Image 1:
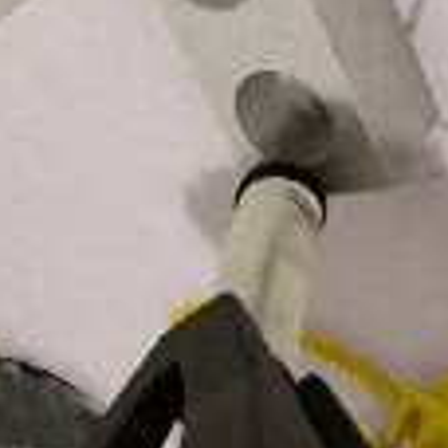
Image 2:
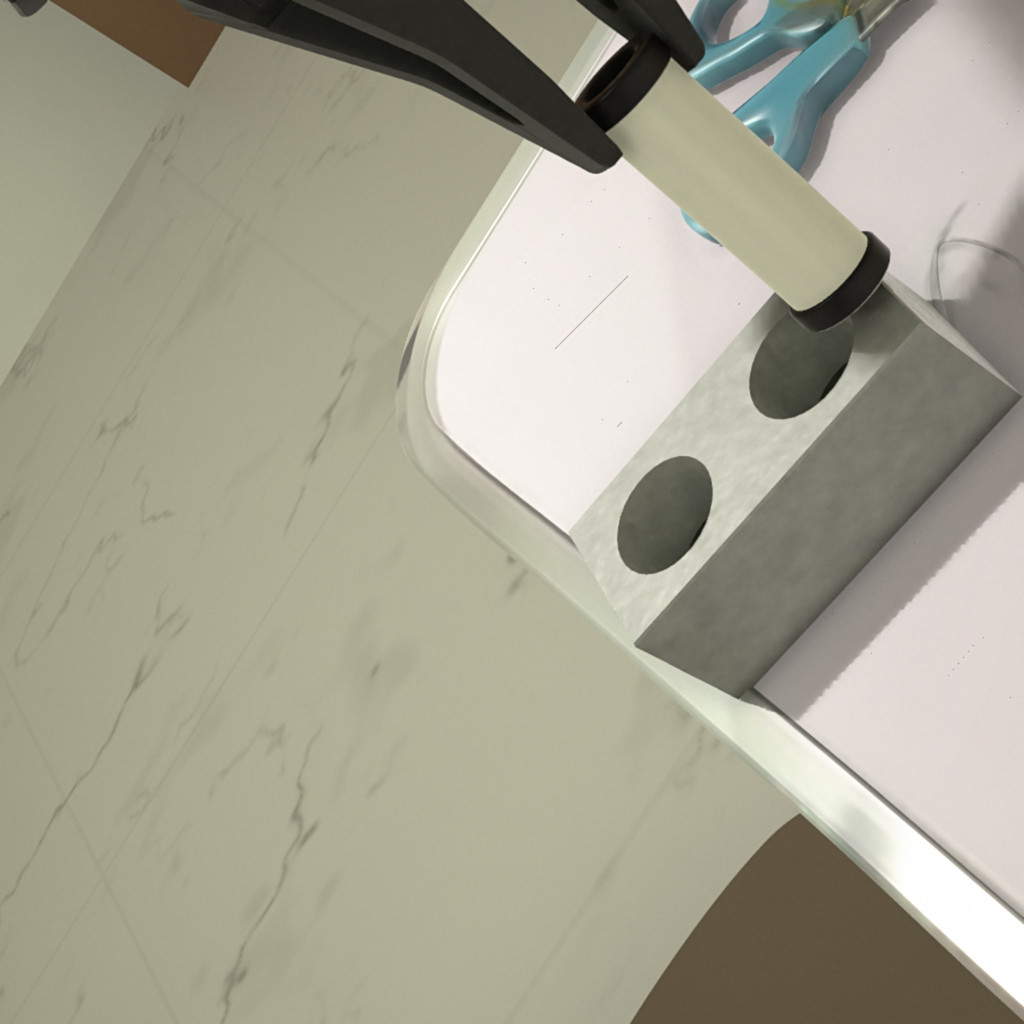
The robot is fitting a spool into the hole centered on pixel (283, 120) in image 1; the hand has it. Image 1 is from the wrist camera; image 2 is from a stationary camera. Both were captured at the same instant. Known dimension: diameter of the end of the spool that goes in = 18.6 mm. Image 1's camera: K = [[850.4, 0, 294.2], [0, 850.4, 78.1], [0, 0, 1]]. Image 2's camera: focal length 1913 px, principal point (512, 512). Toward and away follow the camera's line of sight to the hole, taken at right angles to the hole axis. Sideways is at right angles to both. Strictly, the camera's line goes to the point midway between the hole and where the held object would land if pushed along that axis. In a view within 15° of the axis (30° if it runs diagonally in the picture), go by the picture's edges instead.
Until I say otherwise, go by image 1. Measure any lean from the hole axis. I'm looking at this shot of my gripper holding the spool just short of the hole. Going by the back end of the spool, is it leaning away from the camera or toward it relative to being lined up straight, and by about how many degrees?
Toward the camera, 14°
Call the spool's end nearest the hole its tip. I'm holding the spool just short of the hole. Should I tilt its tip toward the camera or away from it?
Toward the camera.
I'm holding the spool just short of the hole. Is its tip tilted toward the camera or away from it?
Away from the camera.
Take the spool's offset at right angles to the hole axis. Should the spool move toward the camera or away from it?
toward
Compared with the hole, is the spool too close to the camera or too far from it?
Too far
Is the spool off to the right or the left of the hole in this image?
The right
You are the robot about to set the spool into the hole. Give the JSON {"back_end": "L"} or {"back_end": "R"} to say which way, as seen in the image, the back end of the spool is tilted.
{"back_end": "R"}
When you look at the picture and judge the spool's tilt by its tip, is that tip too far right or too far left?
The tip is too far left.
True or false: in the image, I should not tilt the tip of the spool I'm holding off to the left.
True
